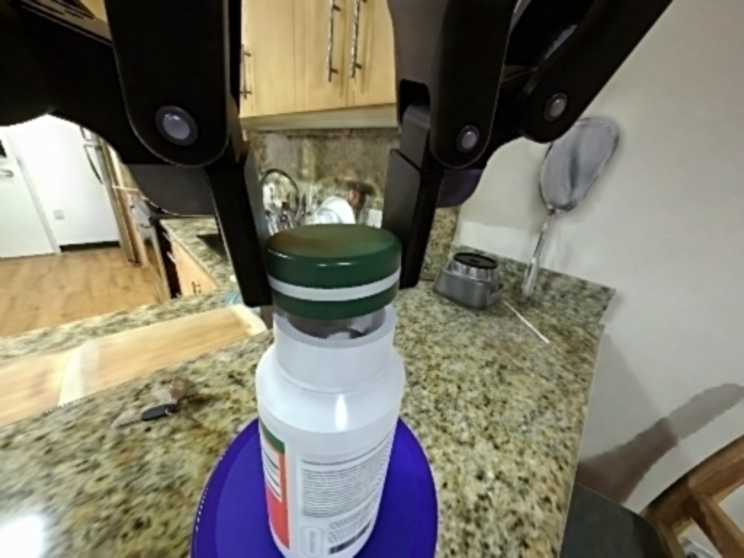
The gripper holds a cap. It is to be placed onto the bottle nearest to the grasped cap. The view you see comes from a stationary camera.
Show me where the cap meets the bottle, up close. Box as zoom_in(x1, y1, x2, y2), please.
zoom_in(220, 160, 450, 390)
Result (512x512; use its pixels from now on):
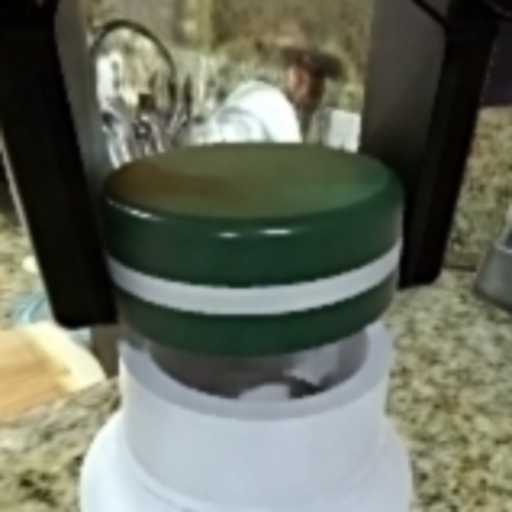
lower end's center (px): (258, 278)
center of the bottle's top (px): (260, 332)
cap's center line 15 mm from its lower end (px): (254, 172)
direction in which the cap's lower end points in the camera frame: [-0.02, 0.91, 0.42]
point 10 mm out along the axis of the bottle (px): (264, 268)
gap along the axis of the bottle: 7.6 mm
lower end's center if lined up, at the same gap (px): (263, 284)
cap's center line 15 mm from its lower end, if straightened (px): (264, 172)
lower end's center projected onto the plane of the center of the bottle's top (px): (256, 326)
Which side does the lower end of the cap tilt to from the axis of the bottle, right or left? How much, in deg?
right, 5°
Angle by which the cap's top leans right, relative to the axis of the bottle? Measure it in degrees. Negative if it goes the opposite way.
-5
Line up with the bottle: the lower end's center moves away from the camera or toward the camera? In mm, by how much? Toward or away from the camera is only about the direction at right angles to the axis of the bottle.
toward, 1.7 mm
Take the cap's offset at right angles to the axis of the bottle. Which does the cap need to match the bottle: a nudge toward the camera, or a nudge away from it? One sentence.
It needs a nudge toward the camera.
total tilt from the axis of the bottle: 5°
